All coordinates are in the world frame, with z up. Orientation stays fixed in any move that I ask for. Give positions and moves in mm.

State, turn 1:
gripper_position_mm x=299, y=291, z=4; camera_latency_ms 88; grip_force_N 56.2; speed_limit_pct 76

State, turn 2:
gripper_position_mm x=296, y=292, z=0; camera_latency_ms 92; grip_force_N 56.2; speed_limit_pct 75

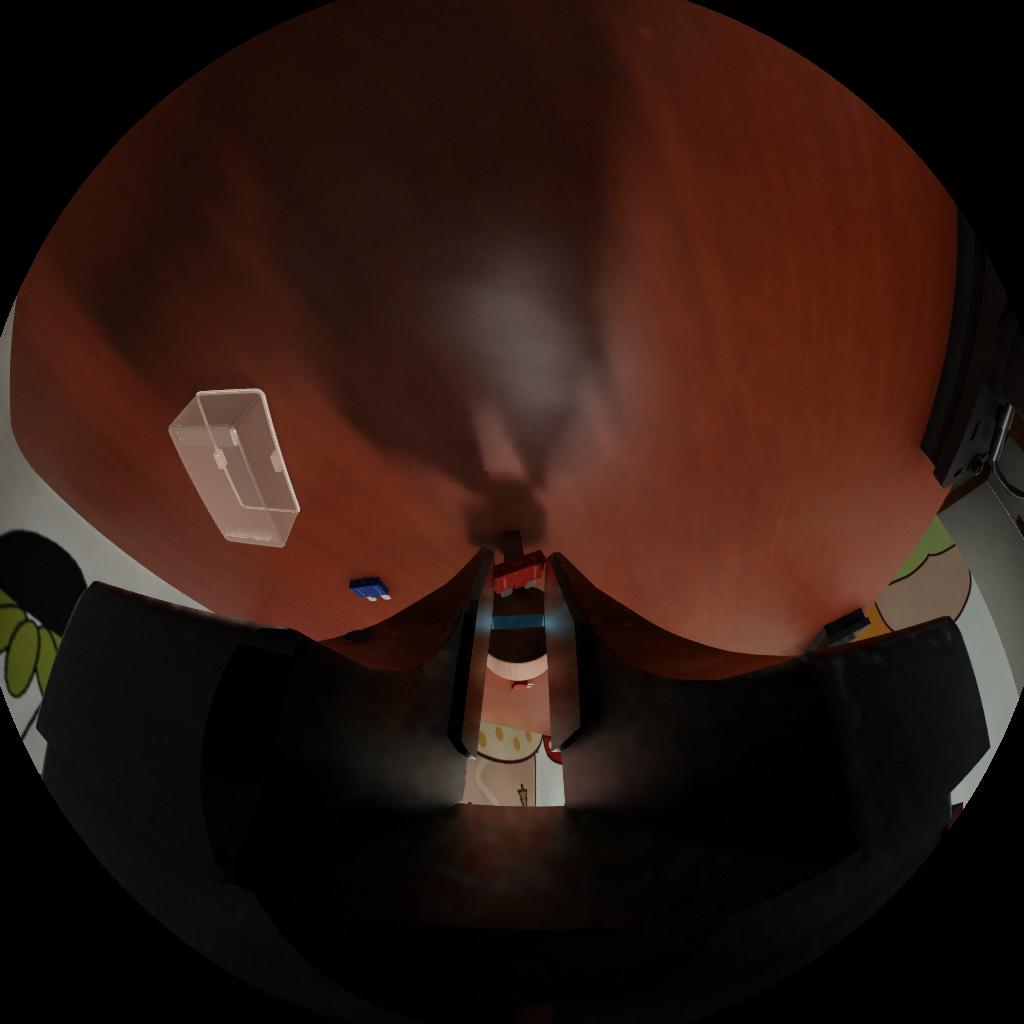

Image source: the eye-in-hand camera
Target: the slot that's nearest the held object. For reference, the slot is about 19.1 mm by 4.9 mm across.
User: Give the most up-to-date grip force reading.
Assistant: 56.2 N
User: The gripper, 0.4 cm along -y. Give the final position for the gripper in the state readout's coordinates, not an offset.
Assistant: x=296, y=288, z=0
